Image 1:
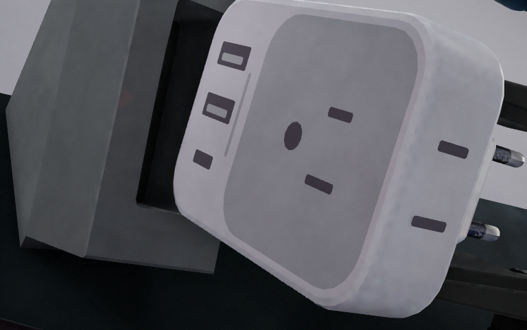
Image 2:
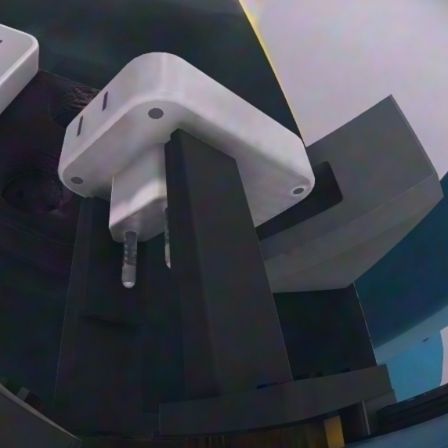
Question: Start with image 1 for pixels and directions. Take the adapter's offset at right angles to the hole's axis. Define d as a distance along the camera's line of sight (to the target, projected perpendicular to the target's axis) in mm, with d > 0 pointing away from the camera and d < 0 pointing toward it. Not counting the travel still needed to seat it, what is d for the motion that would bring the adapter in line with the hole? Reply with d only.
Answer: -1
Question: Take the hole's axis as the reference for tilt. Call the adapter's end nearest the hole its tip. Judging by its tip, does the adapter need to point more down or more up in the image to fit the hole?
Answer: down
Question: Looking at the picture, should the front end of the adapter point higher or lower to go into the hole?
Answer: lower
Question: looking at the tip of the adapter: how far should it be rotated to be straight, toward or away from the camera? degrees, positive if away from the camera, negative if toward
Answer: -8°
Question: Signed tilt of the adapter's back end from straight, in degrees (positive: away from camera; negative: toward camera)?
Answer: -8°
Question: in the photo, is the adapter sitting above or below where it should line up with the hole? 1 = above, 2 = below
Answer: 1
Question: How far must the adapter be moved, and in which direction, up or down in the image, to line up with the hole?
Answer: 1 mm down
